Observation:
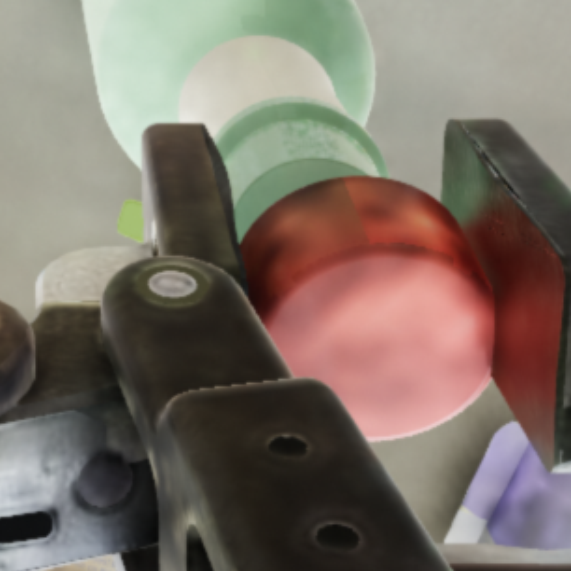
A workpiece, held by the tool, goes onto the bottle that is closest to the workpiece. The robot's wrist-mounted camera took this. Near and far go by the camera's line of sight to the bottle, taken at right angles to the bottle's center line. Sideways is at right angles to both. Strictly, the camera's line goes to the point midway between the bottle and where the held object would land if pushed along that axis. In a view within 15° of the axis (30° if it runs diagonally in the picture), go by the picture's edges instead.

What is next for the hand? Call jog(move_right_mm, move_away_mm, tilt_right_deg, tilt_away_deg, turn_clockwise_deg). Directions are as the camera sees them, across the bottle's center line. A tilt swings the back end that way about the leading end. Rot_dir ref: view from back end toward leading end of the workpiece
jog(-2.3, -0.1, 1, -15, 0)
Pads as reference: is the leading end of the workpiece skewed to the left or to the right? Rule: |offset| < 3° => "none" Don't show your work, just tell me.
none
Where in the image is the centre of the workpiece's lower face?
(349, 273)
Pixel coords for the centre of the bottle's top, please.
(315, 242)
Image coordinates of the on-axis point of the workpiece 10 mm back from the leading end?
(371, 329)
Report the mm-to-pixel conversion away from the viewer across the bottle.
8.1
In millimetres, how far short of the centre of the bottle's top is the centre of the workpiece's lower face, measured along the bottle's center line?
12 mm
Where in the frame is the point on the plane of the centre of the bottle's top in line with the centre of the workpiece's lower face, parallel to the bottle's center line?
(334, 236)
